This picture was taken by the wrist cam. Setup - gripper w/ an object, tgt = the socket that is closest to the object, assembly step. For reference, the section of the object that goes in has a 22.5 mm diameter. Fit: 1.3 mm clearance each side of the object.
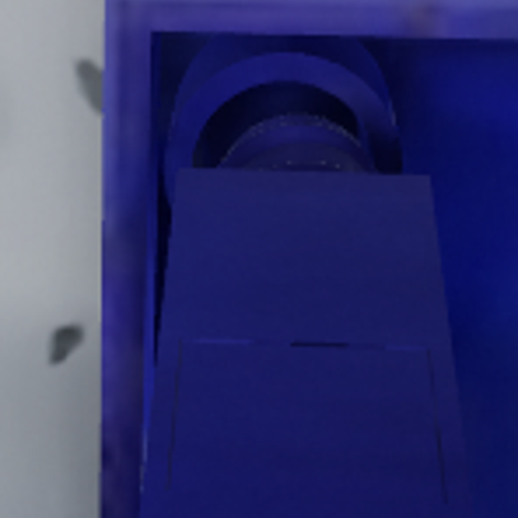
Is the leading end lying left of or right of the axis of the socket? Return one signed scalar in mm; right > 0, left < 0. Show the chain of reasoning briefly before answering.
Leading end at [295, 181], socket at [282, 171]
Gap along the axis ≈ 4.8 mm
Pushed straight in, it lands at [295, 171]
Its miss has a component of 13.1 px right
Scale that way ≈ 7.32 px/mm
Offset = 13.1 / 7.32 = 1.8 mm
So: 1.8

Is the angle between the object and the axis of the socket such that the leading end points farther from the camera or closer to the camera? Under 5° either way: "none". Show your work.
Leading end at [295, 181]
50 mm back along its center line: [296, 393]
If it were straight, that would be at [300, 318]
The difference has a component of 77.9 px farther from the camera
At about 8.29 px/mm, that's 77.9 / 8.29 = 9.4 mm
Its tail end leans asin(9.4 / 50) = 11° that way, so its leading end points closer to the camera
So: Closer

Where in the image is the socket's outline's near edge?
[279, 80]

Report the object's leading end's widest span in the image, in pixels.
153

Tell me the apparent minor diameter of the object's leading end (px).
136

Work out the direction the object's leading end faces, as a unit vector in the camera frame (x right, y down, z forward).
[0.09, -0.61, 0.79]
